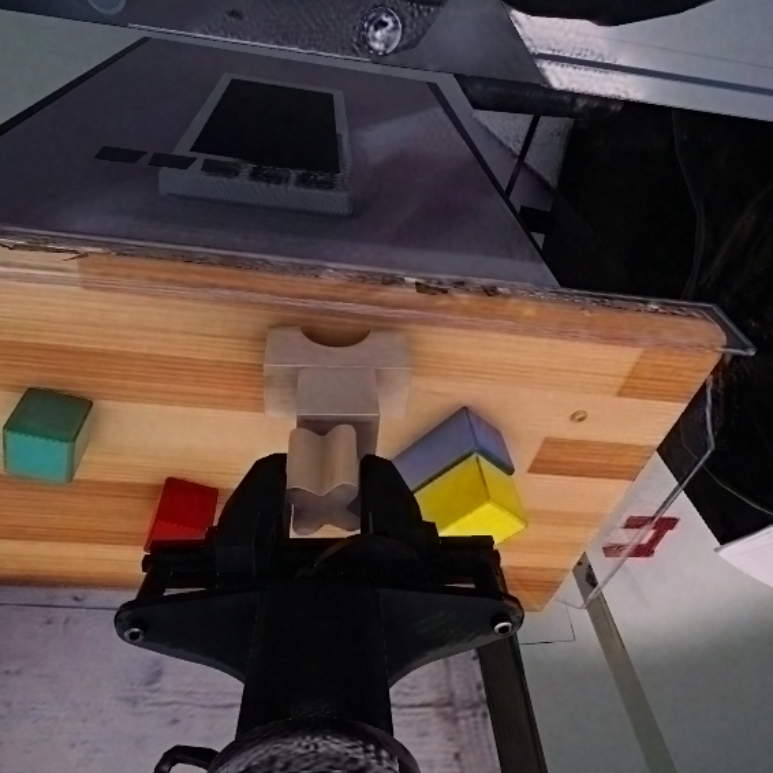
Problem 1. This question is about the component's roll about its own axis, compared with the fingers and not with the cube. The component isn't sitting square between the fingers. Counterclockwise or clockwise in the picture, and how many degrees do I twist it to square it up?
Clockwise, 7°
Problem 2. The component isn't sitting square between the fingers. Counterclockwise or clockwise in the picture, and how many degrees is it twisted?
Counterclockwise, 7°
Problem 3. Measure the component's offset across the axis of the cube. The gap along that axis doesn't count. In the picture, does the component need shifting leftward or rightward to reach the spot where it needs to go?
It needs shifting rightward.
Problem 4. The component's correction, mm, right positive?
4.4 mm
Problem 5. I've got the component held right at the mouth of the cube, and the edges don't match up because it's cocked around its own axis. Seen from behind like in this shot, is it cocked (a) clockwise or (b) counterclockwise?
b
